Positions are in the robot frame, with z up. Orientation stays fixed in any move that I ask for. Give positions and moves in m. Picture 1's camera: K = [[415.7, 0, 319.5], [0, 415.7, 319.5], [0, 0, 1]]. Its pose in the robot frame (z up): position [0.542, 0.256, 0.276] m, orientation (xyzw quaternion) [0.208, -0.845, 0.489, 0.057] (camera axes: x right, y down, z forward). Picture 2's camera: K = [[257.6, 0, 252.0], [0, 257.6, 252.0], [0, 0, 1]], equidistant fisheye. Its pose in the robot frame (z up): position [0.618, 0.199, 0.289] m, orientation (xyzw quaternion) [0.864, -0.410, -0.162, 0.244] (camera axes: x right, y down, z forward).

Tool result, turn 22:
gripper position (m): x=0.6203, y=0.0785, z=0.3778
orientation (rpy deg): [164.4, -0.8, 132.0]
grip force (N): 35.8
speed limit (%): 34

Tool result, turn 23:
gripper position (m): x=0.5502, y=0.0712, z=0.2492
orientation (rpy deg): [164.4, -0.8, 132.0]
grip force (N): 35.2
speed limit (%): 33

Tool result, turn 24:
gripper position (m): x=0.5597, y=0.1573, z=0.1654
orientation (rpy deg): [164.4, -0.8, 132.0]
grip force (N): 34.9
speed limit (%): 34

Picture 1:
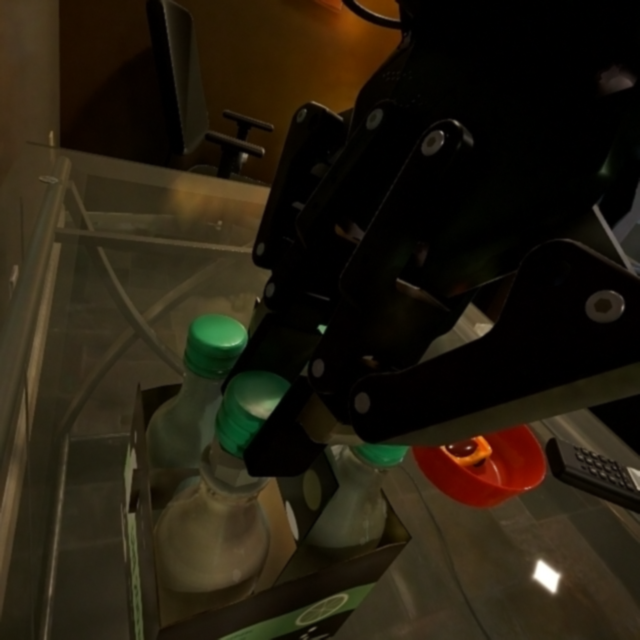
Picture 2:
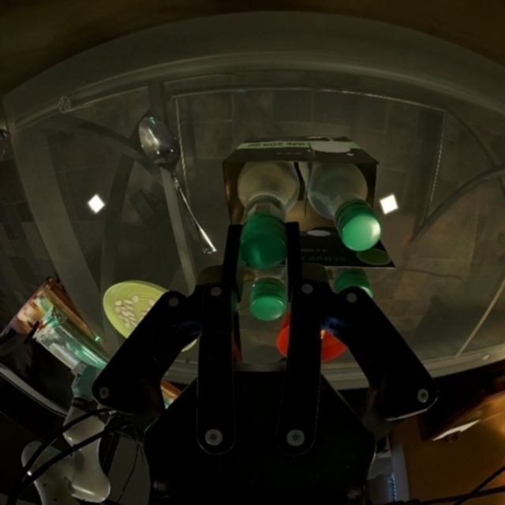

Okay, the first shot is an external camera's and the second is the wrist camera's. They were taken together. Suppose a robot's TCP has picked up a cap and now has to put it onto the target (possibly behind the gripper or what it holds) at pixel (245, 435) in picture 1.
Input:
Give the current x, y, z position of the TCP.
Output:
x=0.5597, y=0.1573, z=0.1654

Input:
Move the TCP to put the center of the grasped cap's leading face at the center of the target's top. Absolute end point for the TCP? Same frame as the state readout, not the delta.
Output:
x=0.5607, y=0.1587, z=0.1637
